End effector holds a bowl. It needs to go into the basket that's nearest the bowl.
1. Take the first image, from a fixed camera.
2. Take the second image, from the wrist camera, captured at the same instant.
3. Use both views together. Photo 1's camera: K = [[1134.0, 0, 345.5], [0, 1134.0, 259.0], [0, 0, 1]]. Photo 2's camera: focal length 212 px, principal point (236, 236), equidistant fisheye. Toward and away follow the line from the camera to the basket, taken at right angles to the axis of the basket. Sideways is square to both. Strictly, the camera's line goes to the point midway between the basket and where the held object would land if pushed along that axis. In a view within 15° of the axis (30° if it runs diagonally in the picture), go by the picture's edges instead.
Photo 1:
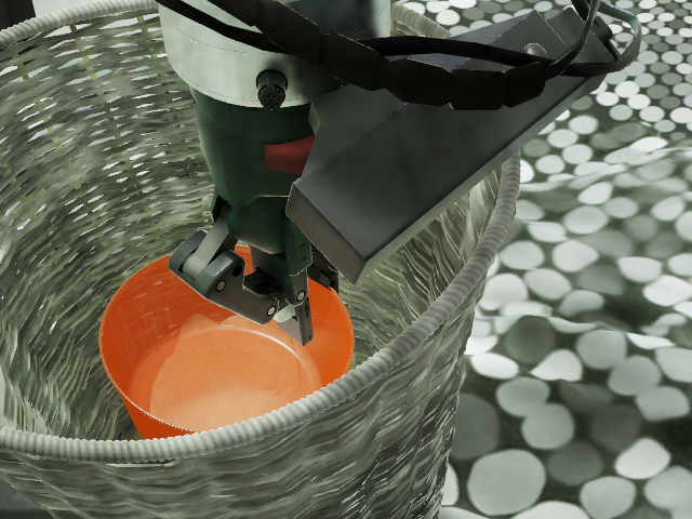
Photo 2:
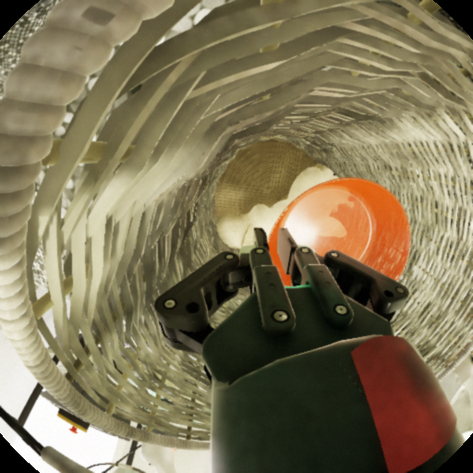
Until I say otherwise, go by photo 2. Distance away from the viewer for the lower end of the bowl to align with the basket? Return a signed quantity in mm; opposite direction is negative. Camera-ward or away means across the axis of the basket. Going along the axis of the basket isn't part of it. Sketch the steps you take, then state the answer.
Photo 2: leading end at (328, 236), basket at (307, 245)
Photo 1: leading end at (226, 395), basket at (233, 371)
Let g be the gap along the axis, d the offset away from photo 2's camera, and s the offset to the right in photo 2
s ≈ 21.7 mm
In photo 2 it looks 1.8 mm out along the axis: 0.54 g + 0.84 d - 0.08 s = 1.8
In photo 1 it looks -5.2 mm across the axis (right is positive): -0.96 d - 0.28 s = -5.2
Solving: g = 8.0 mm, d = -0.9 mm
Answer: 0.9

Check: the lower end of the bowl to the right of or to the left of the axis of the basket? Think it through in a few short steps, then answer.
Leading end at (328, 236), basket at (307, 245)
Gap along the axis ≈ 8.2 mm
Pushed straight in, it lands at (325, 232)
Its miss has a component of 22.5 px to the right
Scale that way ≈ 1.04 px/mm
Offset = 22.5 / 1.04 = 21.6 mm
Answer: right

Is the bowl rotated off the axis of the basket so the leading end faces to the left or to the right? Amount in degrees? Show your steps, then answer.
Leading end at (328, 236)
20 mm back along its center line: (334, 245)
If it were straight, that would be at (336, 247)
The difference has a component of 0.5 px to the left
At about 1.18 px/mm, that's 0.5 / 1.18 = 0.4 mm
Its tail end leans asin(0.4 / 20) = 1° that way, so its leading end points to the right
Answer: right, 1°

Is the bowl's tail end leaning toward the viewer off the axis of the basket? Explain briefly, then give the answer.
If it were straight, the bowl would be seen about 34° from end-on
It's seen about 28° from end-on
Its tail end leans 34 - 28 = 6° toward the viewer, so its leading end points away from the viewer
Answer: yes
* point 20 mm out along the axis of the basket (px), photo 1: (230, 346)
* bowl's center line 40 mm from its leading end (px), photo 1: (227, 342)
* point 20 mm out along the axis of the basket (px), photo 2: (312, 256)
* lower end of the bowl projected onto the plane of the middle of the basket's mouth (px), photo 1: (227, 405)

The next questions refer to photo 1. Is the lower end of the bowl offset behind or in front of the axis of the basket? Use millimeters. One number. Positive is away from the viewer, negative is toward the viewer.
-21.1

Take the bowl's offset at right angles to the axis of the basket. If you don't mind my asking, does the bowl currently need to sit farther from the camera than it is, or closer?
farther
